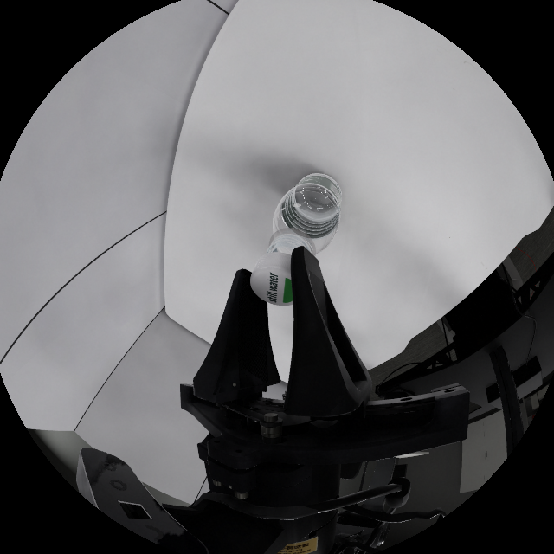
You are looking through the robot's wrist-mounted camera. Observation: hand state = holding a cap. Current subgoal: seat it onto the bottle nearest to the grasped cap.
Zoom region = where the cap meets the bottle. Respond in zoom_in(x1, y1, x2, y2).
zoom_in(240, 210, 340, 310)
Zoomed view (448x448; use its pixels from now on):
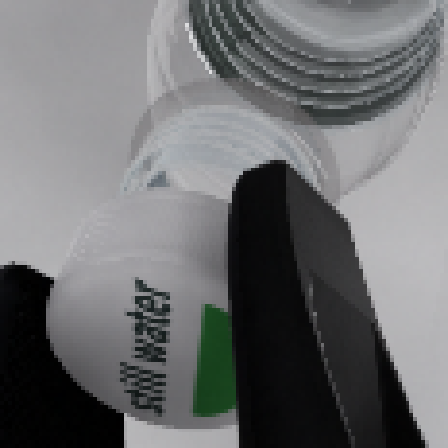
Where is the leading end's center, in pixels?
[185, 285]
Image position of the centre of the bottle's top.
[200, 243]
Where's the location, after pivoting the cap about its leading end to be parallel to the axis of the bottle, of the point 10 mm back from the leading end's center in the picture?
[162, 333]
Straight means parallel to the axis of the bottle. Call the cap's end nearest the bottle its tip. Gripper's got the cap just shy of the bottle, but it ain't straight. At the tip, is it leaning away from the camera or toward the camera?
Toward
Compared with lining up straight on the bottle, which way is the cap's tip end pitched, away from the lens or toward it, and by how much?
Toward the lens, 5.2°
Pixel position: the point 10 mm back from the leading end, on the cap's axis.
[167, 341]
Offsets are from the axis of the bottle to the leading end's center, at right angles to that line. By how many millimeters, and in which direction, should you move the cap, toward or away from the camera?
2.3 mm toward the camera
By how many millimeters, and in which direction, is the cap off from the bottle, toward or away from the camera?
2.3 mm away from the camera
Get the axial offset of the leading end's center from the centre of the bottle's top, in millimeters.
6.3
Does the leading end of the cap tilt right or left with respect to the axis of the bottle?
left
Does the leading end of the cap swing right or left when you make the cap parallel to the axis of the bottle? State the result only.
right
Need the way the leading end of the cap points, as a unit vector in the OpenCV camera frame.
[0.23, -0.69, 0.69]
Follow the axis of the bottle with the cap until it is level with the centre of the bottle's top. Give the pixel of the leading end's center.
[198, 258]
